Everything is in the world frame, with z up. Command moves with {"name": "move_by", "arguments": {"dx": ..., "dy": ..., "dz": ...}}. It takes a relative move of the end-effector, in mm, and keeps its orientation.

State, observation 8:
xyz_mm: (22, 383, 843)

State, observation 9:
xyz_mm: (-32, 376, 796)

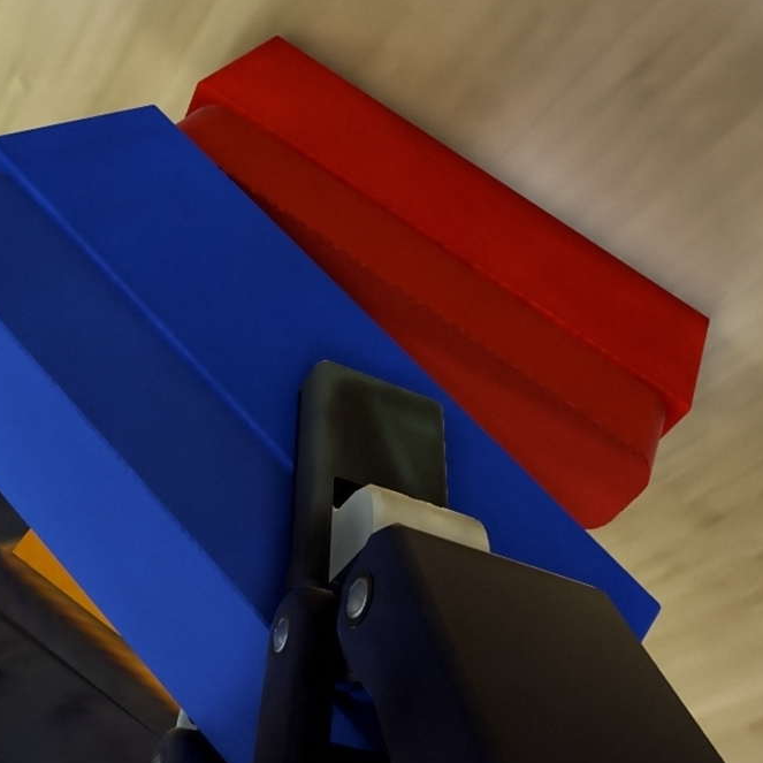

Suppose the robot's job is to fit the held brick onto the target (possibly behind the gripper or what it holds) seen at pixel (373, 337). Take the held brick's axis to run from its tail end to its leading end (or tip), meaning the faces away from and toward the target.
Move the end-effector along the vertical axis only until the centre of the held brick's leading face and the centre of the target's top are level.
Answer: {"name": "move_by", "arguments": {"dx": 0, "dy": 0, "dz": -24}}
